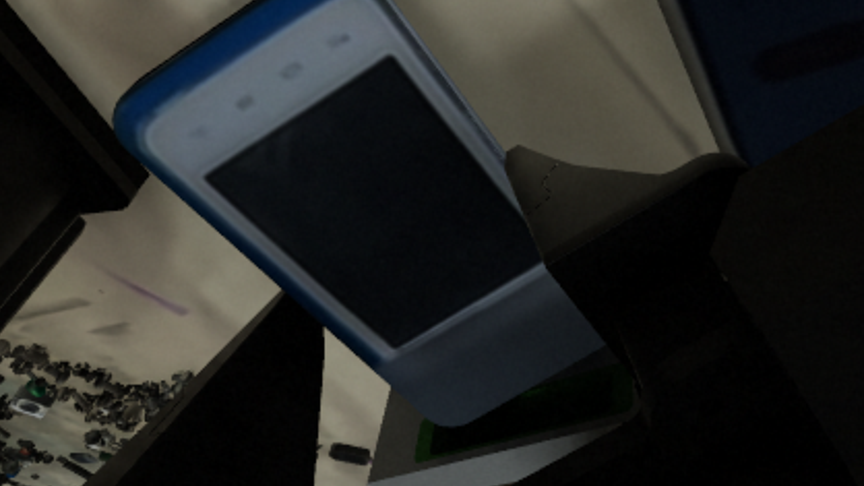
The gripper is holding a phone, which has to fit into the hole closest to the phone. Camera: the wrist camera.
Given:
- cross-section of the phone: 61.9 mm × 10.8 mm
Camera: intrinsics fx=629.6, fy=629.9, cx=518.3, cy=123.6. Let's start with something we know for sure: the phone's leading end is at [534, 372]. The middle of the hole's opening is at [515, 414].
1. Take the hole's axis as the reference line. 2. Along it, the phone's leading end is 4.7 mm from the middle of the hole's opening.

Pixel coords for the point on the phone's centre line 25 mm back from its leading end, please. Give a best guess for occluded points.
[487, 321]
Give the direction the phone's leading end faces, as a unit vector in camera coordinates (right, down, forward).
[0.51, 0.73, 0.45]
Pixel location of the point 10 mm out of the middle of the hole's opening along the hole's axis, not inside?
[495, 398]
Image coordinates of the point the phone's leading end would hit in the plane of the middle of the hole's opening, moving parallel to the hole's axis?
[543, 380]
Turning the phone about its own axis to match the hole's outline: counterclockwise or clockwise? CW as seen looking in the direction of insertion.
Clockwise
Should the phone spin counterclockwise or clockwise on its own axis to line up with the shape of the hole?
Clockwise
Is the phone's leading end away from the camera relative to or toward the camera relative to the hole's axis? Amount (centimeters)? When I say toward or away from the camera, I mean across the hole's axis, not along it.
0.11 cm toward
